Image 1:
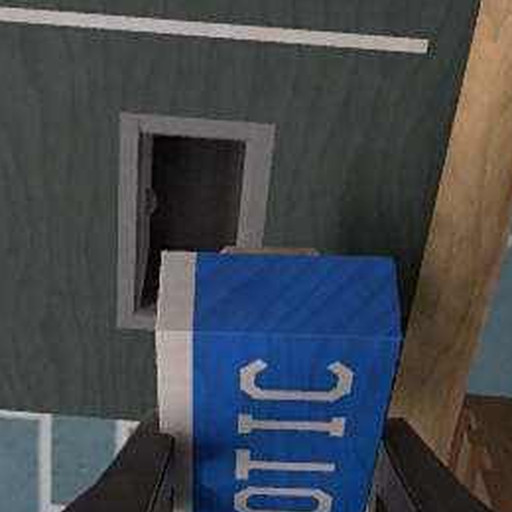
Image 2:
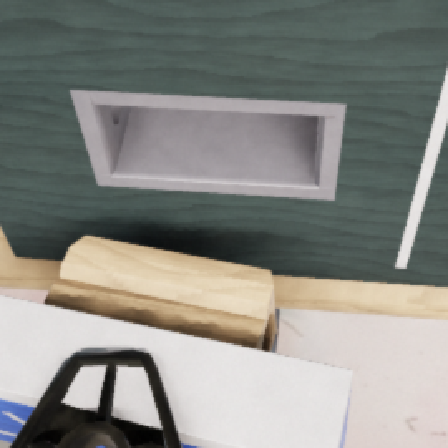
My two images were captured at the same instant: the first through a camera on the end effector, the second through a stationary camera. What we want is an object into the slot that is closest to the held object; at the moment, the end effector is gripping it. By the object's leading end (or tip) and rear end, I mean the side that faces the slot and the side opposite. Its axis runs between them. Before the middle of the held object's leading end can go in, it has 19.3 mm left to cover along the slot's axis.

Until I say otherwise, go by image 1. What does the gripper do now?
Swing the object's rear end 9° closer to the camera, pivoting on its leading end. Roll it 3° clockwise, as seen from its rear end. Move the object 15 mm left and 5 mm closer to the camera. Then guide it straight in.
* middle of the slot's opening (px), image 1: (190, 233)
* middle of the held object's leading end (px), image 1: (265, 319)
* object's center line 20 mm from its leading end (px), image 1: (265, 406)
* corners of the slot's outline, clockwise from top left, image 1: (140, 133), (251, 141), (234, 321), (135, 313)
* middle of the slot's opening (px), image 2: (210, 148)
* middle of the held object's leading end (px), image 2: (181, 271)
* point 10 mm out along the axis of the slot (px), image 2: (204, 188)
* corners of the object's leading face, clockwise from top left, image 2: (82, 232), (274, 268), (277, 310), (101, 274)
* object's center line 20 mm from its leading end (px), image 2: (149, 363)
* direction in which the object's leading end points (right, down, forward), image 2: [0.26, -0.82, 0.52]
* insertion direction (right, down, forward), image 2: [0.10, -0.82, 0.56]
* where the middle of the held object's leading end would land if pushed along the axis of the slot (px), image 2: (194, 194)
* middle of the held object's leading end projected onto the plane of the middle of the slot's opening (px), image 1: (266, 257)
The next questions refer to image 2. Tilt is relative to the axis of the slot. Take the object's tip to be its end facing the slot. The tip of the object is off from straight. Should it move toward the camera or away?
away
